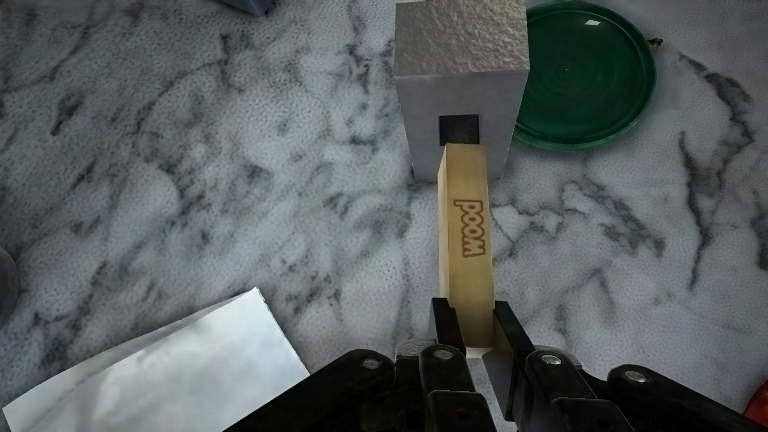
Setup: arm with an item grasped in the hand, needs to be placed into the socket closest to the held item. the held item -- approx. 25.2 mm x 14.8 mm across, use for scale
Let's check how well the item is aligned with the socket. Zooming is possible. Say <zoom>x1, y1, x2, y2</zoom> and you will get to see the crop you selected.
<zoom>230, 0, 660, 430</zoom>
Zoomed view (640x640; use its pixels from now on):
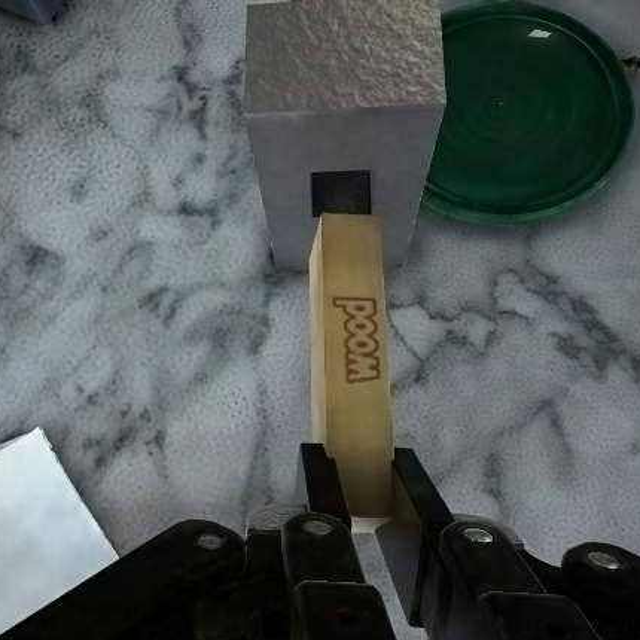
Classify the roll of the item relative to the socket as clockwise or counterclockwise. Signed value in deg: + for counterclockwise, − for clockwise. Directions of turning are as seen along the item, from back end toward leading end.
-9
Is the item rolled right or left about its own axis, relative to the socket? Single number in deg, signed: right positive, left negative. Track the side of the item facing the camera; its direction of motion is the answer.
+9
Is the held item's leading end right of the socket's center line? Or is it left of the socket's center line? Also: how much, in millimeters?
Left, 0.2 mm
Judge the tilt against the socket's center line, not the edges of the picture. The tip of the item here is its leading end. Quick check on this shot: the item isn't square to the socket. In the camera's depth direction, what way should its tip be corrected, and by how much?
Toward the camera, 7°
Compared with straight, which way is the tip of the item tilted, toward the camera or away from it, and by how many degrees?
Away from the camera, 7°
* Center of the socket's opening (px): (342, 195)
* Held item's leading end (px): (342, 238)
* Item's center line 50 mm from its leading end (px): (349, 420)
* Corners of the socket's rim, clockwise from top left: (308, 172), (377, 169), (371, 215), (311, 217)
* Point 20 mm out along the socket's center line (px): (343, 264)
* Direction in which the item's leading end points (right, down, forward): [0.03, -0.92, 0.40]
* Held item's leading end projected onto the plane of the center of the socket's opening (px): (341, 196)
